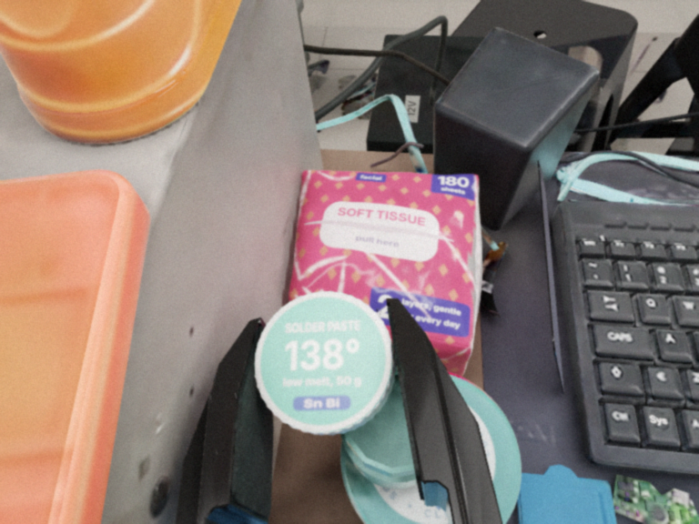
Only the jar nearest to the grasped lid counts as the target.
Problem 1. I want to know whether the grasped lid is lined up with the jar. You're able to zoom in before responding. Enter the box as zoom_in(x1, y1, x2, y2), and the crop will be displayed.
zoom_in(190, 114, 600, 524)
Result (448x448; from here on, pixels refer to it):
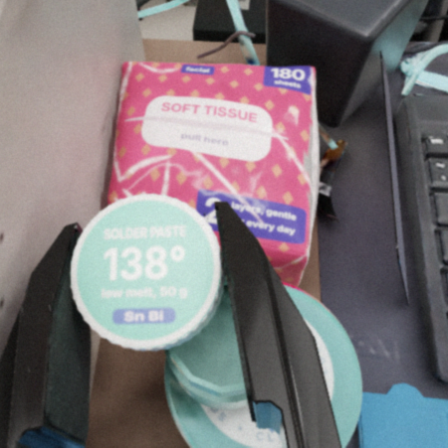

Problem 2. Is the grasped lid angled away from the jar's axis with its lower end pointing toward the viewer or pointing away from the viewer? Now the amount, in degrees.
Away, 10°

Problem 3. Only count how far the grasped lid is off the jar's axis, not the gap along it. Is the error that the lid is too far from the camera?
Yes

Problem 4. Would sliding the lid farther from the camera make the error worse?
Yes

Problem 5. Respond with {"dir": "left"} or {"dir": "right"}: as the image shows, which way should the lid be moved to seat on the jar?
{"dir": "right"}
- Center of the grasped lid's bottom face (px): [153, 274]
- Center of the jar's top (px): [224, 327]
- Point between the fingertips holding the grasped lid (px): [146, 216]
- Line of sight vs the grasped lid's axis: 13°
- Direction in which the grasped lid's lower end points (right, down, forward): [0.13, 0.35, 0.93]

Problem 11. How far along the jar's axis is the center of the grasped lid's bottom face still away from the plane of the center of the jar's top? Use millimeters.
Can't tell exactly from nearly end-on: probably 1 to 17 mm. A look from the side would settle it.
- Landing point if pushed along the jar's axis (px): [157, 289]
